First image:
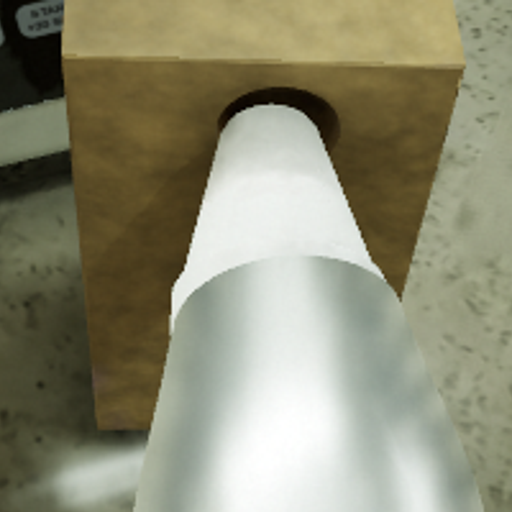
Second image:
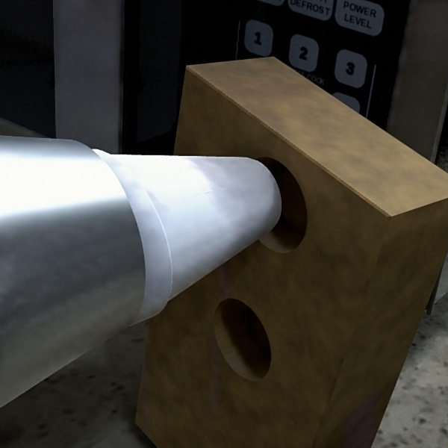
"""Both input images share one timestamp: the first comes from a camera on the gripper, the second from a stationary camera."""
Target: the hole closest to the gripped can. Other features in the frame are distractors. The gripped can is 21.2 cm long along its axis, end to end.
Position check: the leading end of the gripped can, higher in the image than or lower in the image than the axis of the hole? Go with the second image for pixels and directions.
higher
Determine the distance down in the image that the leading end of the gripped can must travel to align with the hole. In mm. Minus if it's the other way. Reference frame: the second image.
3.1
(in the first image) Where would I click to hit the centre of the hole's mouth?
(278, 131)
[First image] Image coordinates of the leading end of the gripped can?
(268, 130)
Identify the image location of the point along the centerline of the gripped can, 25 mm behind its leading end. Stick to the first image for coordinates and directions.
(276, 236)
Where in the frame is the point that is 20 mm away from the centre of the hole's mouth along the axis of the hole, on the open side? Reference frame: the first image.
(284, 213)
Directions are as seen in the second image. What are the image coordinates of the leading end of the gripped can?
(262, 194)
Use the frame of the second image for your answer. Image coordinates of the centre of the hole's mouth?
(272, 205)
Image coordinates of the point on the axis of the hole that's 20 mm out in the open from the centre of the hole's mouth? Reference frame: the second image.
(204, 224)
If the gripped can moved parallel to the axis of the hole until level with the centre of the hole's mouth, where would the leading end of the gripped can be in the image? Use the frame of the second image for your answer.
(269, 192)
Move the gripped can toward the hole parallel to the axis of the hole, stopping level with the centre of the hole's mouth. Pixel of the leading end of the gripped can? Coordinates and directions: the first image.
(268, 122)
